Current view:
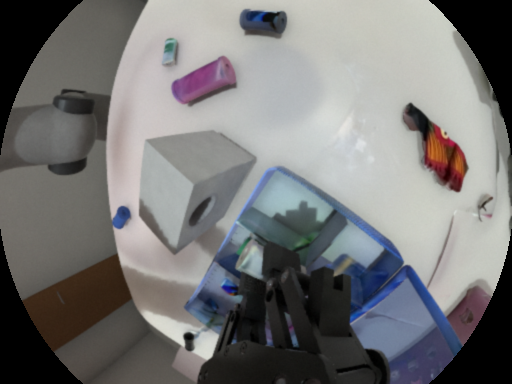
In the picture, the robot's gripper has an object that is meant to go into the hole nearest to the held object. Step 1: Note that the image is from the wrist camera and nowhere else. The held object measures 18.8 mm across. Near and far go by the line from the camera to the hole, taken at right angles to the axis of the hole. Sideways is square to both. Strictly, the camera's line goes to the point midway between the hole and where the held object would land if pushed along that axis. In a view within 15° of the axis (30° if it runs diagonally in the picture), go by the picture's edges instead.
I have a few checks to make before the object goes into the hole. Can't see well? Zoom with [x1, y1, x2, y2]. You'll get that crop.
[150, 170, 290, 310]
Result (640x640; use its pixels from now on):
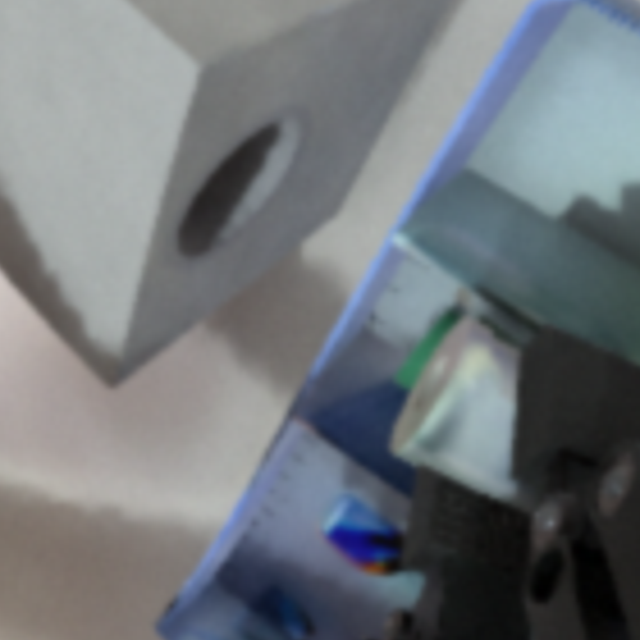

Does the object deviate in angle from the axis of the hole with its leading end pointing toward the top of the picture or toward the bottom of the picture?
Down

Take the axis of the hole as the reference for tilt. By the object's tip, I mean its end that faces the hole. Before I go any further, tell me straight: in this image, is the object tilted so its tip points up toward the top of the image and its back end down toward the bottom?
No

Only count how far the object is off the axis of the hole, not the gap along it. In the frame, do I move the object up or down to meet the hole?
up

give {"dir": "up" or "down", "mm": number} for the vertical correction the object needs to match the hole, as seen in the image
{"dir": "up", "mm": 3.4}

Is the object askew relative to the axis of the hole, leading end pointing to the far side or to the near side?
Near side

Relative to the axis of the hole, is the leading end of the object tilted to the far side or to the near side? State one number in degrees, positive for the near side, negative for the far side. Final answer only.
+10.6
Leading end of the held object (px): (429, 384)
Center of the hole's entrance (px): (239, 190)
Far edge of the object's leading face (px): (419, 377)
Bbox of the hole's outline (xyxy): [176, 118, 299, 258]
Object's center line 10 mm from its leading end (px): (501, 422)
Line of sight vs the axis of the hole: 71.0 deg
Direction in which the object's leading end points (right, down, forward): [-0.85, -0.52, -0.06]
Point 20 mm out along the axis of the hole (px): (353, 287)
